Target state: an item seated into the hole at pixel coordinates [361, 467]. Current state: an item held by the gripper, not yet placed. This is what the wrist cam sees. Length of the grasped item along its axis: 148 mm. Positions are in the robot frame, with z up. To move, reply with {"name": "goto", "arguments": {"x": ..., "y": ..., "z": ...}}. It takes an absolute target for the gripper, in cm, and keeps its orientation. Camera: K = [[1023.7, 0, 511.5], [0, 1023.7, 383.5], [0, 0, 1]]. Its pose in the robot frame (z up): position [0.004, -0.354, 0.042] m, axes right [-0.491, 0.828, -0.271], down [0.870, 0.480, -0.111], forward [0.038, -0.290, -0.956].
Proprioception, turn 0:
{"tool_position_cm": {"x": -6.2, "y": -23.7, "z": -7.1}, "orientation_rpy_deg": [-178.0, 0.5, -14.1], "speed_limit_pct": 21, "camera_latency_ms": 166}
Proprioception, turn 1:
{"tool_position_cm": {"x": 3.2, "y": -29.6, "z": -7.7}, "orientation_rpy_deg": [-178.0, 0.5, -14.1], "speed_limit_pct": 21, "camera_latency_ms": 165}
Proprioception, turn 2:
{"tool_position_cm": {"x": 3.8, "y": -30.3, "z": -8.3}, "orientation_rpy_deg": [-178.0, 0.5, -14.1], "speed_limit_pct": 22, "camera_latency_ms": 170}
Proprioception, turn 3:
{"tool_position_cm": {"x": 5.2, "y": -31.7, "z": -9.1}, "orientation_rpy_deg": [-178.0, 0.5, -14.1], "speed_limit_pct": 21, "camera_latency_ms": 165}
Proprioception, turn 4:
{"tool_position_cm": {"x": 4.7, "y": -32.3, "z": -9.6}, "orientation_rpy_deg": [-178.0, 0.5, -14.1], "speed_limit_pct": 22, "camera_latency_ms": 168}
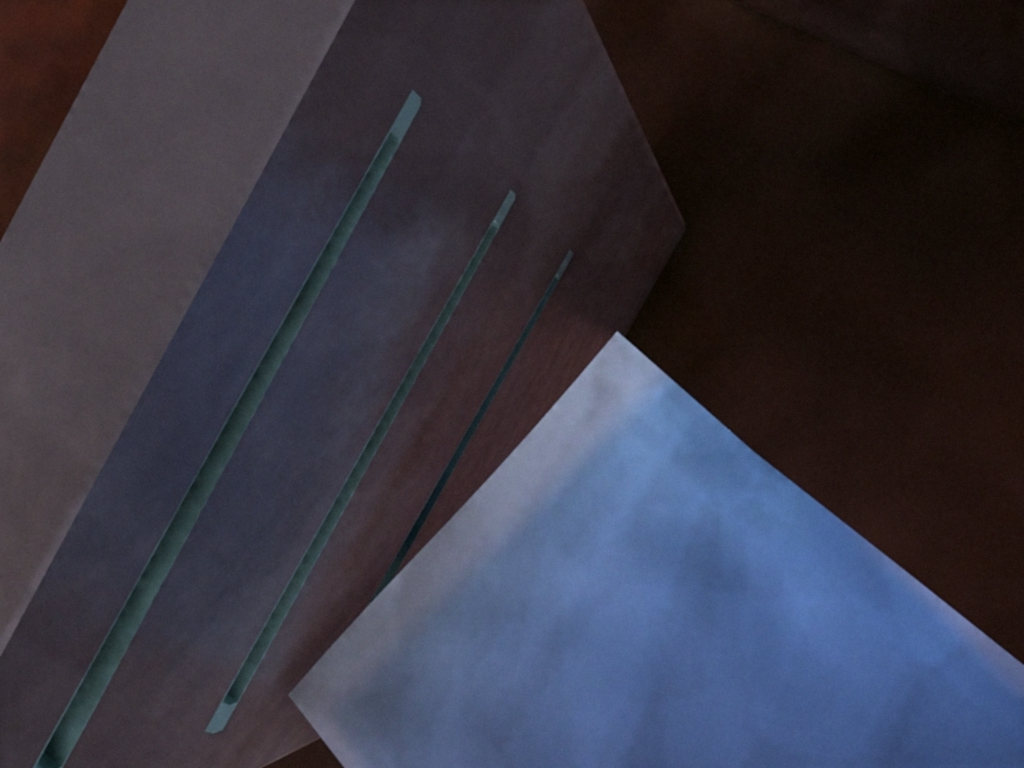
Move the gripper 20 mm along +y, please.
{"name": "goto", "arguments": {"x": 4.7, "y": -30.3, "z": -9.6}}
